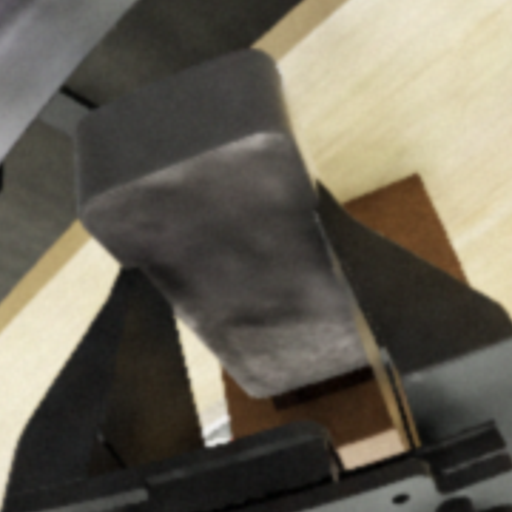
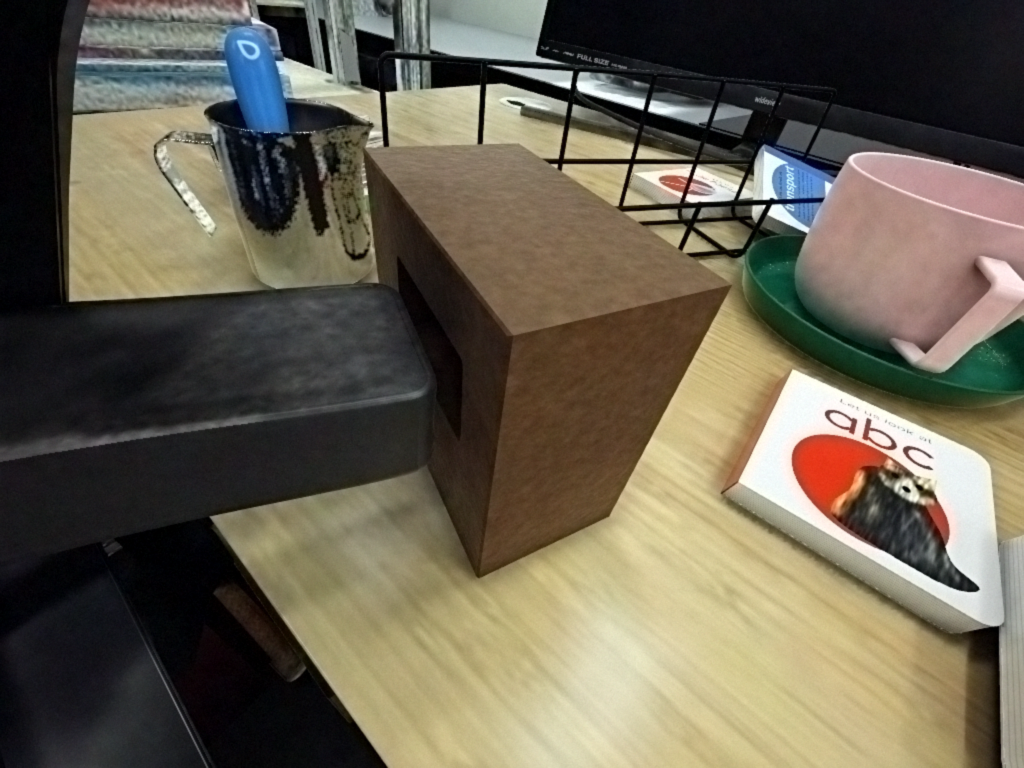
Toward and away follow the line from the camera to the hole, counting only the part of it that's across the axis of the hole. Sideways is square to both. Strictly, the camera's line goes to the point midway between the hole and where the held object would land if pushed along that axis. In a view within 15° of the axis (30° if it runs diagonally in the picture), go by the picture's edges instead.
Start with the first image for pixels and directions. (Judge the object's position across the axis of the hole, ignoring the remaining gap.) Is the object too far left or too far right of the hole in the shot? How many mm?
Left, 5 mm

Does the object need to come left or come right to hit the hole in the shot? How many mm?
Right, 5 mm

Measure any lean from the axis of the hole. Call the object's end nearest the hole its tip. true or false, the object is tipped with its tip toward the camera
false

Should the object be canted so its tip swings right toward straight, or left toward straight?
Right

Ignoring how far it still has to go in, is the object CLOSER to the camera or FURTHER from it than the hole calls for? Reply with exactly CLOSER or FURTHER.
FURTHER

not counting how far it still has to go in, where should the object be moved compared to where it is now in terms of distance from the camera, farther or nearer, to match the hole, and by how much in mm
nearer, 5 mm
